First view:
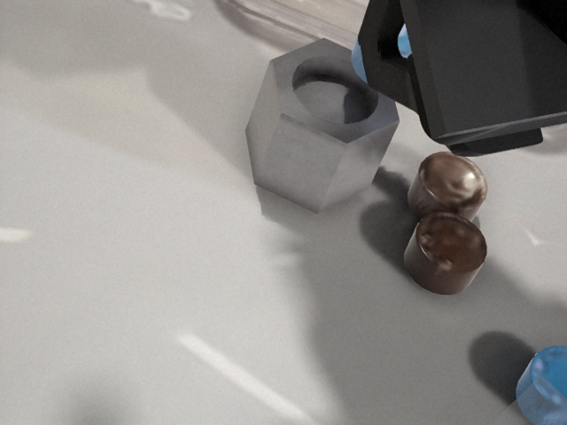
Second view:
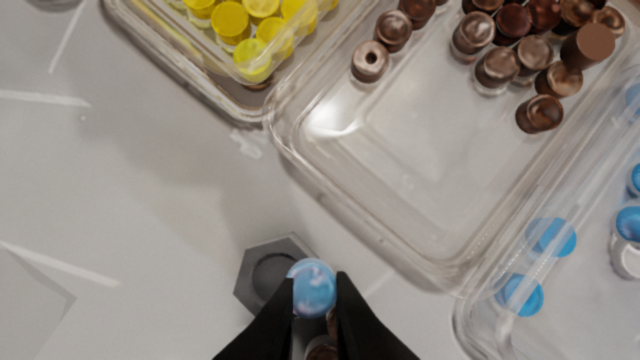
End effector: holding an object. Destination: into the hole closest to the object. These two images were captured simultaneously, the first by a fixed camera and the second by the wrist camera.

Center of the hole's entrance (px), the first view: (335,89)
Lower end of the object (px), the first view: (386,66)
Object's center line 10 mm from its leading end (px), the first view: (397,40)
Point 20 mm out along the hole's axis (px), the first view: (357,36)
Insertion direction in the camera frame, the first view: [-0.25, 0.60, 0.76]
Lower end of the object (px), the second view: (311,282)
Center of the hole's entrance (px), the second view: (277,281)
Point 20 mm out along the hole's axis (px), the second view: (269,296)
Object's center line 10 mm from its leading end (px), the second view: (310,289)
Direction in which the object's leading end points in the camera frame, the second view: [-0.01, 0.10, 1.00]
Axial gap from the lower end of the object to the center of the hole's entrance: 5 mm
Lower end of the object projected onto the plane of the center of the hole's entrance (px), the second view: (311,279)
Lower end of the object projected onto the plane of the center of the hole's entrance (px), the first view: (380,79)
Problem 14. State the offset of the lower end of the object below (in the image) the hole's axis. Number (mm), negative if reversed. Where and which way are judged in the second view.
-1
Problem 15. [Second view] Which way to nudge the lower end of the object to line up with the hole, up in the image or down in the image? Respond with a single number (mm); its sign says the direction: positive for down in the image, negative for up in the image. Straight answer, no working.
1
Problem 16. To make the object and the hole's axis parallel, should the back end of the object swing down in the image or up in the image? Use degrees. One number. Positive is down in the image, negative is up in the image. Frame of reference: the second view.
0
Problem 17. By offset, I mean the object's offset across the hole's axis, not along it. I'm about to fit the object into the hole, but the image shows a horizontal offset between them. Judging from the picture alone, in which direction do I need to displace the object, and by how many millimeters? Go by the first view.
Left, 10 mm.
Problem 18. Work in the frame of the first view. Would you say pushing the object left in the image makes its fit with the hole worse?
No
